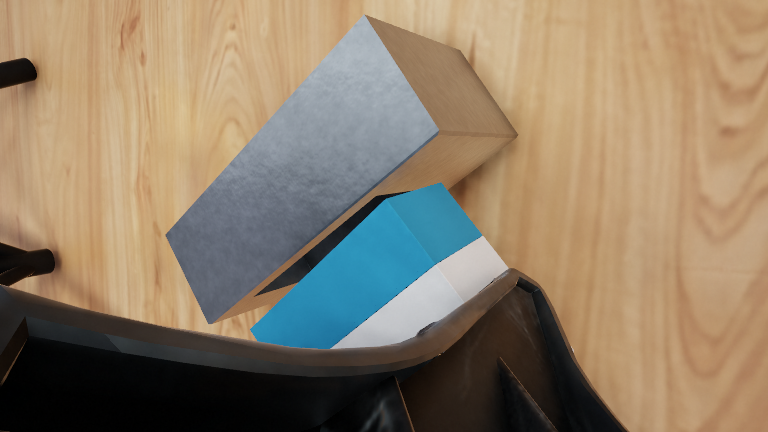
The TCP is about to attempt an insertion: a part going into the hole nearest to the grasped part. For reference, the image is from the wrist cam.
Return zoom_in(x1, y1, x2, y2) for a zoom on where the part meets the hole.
zoom_in(110, 12, 530, 432)
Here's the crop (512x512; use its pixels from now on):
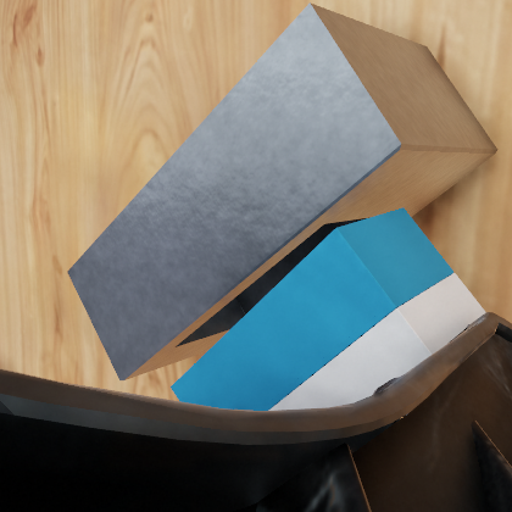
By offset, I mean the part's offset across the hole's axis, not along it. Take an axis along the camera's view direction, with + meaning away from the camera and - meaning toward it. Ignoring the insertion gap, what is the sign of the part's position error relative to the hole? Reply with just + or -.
-
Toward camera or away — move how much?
30.5 mm away from the camera.
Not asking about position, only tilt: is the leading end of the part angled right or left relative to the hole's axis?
left
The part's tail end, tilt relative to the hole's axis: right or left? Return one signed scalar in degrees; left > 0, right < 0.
-6
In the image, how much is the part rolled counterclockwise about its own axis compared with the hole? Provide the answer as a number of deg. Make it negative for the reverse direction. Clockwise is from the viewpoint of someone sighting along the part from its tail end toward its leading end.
1
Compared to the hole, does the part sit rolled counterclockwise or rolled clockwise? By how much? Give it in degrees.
1° counterclockwise
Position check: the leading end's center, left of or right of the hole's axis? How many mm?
1.2 mm left
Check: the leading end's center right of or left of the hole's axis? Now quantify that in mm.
1.2 mm left
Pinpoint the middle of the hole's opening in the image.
(280, 282)
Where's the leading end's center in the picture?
(284, 299)
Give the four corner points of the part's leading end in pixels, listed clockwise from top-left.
(169, 387), (335, 227), (404, 207), (250, 346)
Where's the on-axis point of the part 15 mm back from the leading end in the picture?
(321, 350)
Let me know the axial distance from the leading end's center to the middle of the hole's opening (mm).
10.6
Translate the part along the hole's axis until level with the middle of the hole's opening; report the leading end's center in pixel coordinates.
(263, 261)
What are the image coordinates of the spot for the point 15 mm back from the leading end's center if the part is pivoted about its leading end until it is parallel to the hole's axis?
(316, 354)
